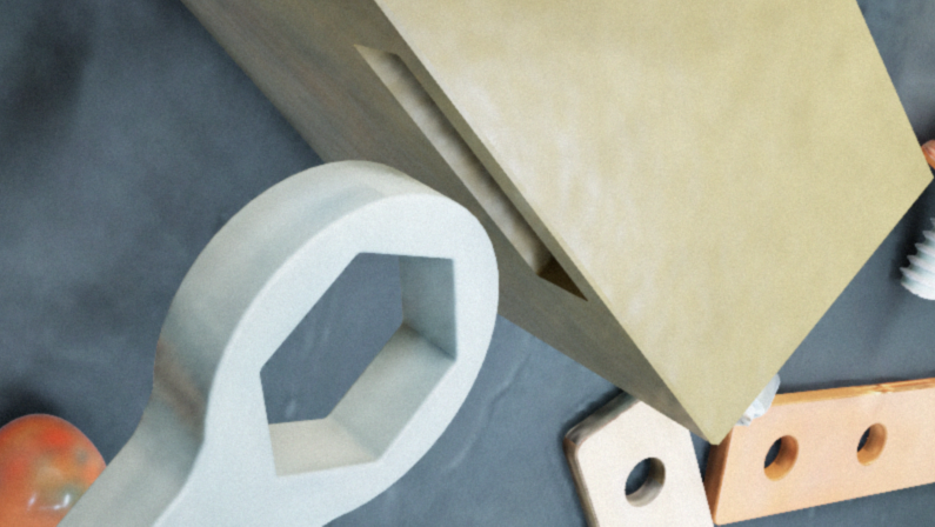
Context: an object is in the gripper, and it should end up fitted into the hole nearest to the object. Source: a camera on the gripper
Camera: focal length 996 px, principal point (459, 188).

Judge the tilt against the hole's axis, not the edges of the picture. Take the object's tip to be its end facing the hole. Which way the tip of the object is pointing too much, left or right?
It points too much to the left.
